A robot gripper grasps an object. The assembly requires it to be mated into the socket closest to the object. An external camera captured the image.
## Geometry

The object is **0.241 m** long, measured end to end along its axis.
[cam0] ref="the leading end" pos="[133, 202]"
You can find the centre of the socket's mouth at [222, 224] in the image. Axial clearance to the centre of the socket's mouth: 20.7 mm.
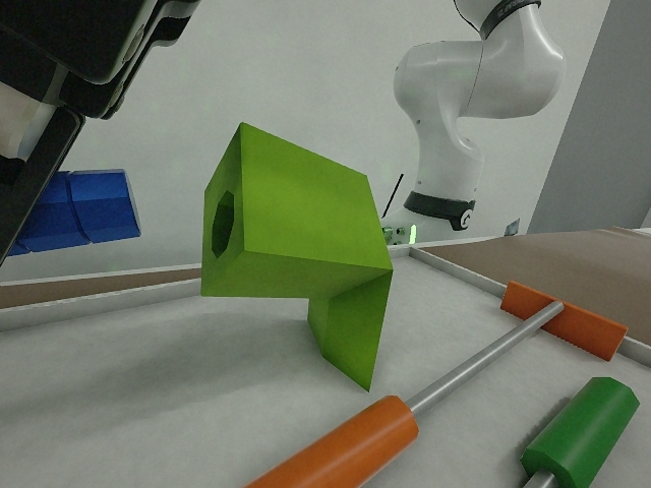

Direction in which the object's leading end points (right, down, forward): [0.84, -0.19, 0.51]
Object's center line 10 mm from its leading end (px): [81, 207]

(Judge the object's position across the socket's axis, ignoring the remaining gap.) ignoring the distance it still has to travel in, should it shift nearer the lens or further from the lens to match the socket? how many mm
nearer the lens, 5 mm

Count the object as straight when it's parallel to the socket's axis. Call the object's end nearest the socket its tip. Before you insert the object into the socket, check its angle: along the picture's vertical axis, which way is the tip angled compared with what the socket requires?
Up

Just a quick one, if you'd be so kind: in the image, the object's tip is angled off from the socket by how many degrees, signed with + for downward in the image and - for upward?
-20°

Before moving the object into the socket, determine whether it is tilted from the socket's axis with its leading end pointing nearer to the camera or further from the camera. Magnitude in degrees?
Nearer, 4°
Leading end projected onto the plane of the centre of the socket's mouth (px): [218, 219]
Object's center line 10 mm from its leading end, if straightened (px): [80, 192]
